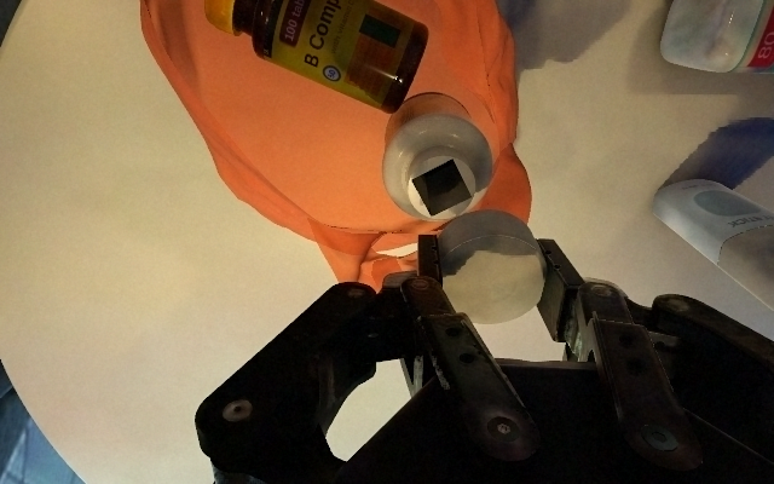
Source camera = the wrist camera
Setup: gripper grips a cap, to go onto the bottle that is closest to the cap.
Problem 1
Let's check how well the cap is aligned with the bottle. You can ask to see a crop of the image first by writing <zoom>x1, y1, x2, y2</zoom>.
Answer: <zoom>330, 110, 560, 340</zoom>
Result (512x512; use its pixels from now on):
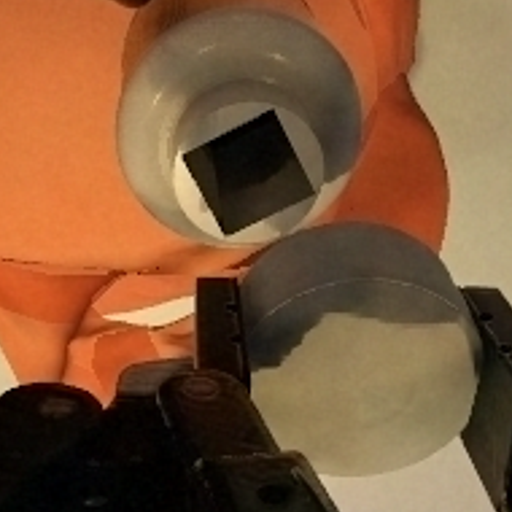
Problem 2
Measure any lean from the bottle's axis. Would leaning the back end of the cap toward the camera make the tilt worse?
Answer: No
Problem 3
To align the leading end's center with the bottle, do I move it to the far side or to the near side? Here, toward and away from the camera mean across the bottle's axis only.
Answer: near side
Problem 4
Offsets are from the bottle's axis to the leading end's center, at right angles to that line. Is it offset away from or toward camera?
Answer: Away
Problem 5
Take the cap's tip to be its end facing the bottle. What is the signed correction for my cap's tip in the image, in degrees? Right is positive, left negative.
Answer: -4°
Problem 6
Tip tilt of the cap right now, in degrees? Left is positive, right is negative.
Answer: -4°
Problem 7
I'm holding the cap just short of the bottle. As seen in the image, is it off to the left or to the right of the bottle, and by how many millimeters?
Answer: To the right, 9 mm
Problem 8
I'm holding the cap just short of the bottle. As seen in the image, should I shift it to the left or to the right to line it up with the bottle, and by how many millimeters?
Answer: To the left, 9 mm
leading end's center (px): (343, 318)
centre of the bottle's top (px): (248, 175)
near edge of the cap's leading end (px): (315, 226)
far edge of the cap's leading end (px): (367, 400)
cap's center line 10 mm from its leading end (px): (350, 352)
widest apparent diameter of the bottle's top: 152 px
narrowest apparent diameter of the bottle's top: 138 px
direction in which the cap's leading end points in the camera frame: [0.06, -0.54, 0.84]
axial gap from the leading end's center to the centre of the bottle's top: 42 mm
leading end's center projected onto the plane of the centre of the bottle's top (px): (307, 219)
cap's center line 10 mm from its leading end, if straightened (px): (354, 348)
